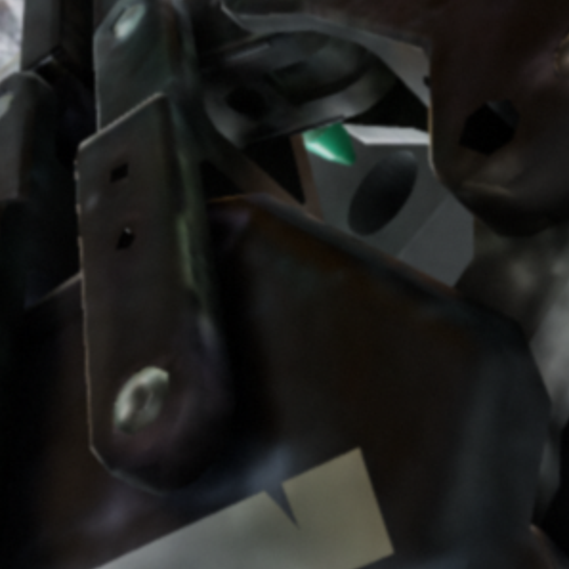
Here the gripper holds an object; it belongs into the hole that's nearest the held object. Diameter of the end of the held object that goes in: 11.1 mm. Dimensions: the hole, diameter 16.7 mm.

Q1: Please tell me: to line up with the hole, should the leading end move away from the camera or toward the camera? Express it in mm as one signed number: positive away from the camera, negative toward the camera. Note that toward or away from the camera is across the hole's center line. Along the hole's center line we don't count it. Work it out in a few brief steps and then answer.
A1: Leading end at (351, 160), hole at (382, 192)
Gap along the axis ≈ 3.2 mm
Pushed straight in, it lands at (365, 170)
Its miss has a component of 26.9 px away from the camera
Scale that way ≈ 2.79 px/mm
Offset = 26.9 / 2.79 = 9.6 mm
=> -9.6

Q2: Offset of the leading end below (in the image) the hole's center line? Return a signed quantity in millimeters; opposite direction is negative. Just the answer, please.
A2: -1.4

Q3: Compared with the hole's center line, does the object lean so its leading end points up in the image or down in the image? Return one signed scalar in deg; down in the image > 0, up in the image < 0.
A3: +6

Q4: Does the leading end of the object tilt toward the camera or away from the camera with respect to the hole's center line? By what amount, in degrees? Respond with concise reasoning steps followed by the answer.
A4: If it were straight, the object would be seen about 63° from end-on
It's seen about 51° from end-on
Its tail end leans 63 - 51 = 12° toward the camera, so its leading end points away from the camera
=> Away, 12°

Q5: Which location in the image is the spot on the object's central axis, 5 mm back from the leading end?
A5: (335, 144)

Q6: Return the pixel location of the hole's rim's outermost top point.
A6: (411, 152)

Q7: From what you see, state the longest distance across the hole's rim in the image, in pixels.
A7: 99 px

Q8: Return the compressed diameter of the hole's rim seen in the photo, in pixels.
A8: 48 px

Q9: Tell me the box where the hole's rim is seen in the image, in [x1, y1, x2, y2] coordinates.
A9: [347, 151, 417, 235]

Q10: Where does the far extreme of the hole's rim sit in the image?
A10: (363, 178)

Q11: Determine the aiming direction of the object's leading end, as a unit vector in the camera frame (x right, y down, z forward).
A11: [0.58, 0.59, 0.55]

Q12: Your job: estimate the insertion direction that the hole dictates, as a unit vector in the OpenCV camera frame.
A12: [0.74, 0.56, 0.38]

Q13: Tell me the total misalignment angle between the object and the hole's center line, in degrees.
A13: 13°
